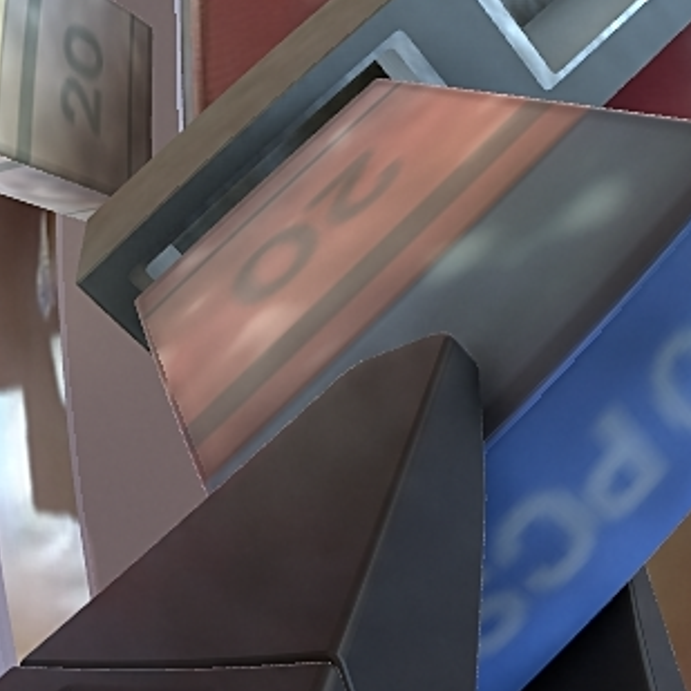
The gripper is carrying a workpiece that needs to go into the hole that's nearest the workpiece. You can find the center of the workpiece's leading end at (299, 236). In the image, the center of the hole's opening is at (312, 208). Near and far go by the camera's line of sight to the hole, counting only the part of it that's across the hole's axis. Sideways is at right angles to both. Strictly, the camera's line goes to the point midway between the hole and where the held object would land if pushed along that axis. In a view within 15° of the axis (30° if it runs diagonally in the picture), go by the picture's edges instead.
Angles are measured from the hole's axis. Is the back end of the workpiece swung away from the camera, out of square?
No
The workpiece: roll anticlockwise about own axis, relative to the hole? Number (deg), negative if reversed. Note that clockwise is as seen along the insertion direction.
-2
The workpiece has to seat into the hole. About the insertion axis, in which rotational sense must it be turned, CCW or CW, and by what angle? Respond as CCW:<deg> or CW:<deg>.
CCW:2
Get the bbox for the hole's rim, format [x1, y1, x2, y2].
[143, 45, 475, 361]
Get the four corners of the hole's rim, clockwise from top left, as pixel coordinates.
(143, 269), (391, 45), (475, 148), (241, 361)
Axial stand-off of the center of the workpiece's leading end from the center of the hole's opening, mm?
6 mm
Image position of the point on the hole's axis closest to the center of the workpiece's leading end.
(319, 219)
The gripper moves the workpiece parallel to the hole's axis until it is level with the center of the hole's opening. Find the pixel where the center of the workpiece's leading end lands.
(293, 224)
